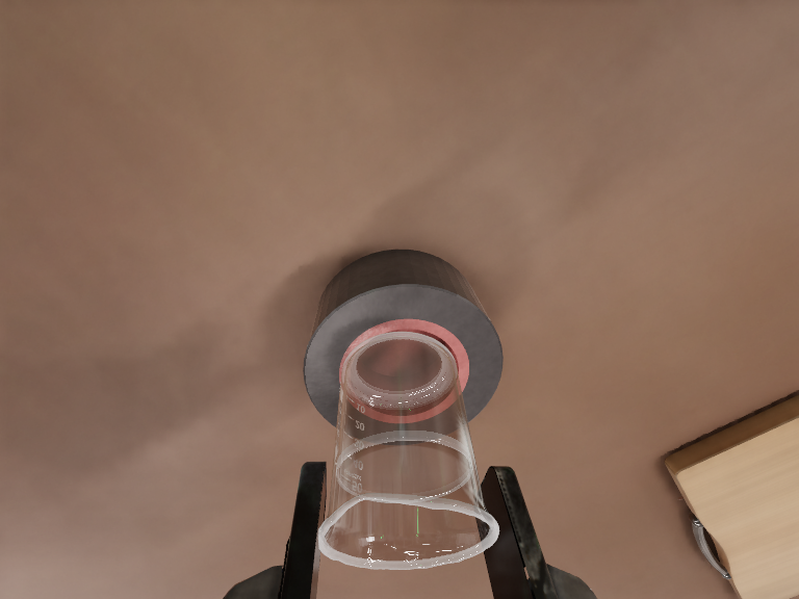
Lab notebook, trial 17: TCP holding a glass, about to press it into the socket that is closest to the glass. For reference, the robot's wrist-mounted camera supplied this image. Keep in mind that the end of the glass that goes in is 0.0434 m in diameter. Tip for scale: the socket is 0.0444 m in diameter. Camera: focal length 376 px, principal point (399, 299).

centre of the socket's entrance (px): (404, 375)
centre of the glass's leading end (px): (399, 365)
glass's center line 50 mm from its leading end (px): (405, 501)
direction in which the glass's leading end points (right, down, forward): [-0.04, -0.65, 0.76]
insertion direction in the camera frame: [-0.07, -0.46, 0.89]
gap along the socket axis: 4.4 mm
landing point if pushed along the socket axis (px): (398, 358)
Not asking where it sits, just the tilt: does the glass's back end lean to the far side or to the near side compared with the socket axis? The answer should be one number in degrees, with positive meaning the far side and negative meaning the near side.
13
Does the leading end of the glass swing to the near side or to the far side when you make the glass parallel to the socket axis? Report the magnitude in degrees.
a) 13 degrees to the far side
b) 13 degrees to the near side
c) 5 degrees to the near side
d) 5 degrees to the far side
a
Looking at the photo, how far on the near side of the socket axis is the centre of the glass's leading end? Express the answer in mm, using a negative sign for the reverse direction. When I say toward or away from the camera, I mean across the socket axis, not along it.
8.8
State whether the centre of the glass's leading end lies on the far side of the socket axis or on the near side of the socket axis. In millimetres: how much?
near side, 8.8 mm
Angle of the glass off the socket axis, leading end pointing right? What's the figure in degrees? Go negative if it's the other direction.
3
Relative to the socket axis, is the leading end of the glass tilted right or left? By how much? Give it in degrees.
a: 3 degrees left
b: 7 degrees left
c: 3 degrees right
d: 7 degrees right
c
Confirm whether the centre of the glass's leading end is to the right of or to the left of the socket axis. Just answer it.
left
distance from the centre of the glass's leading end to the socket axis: 9.0 mm
